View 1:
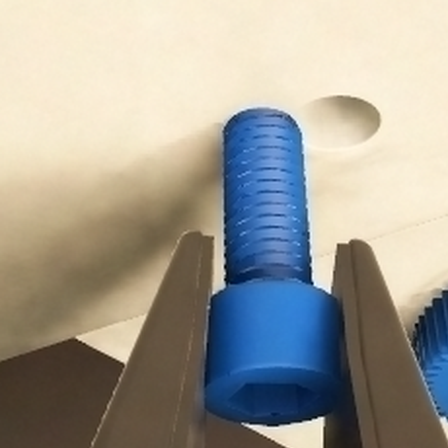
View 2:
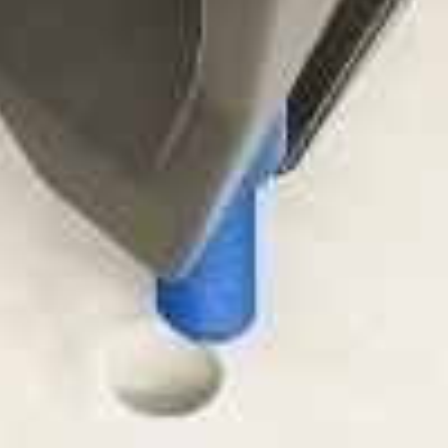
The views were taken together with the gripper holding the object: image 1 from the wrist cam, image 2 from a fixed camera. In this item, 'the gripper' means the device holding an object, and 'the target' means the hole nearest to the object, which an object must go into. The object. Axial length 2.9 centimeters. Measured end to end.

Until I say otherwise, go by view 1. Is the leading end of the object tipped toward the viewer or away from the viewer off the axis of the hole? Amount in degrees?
Away, 1.3°
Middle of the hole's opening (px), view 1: [336, 124]
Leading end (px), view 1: [262, 132]
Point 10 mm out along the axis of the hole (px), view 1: [343, 208]
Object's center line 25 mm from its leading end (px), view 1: [272, 360]
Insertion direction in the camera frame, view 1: [-0.01, -0.81, 0.59]
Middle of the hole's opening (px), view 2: [165, 372]
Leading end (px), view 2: [207, 308]
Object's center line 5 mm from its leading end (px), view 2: [205, 271]
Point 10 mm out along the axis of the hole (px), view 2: [156, 296]
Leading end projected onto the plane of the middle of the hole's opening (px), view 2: [207, 310]
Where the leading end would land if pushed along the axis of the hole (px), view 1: [262, 130]
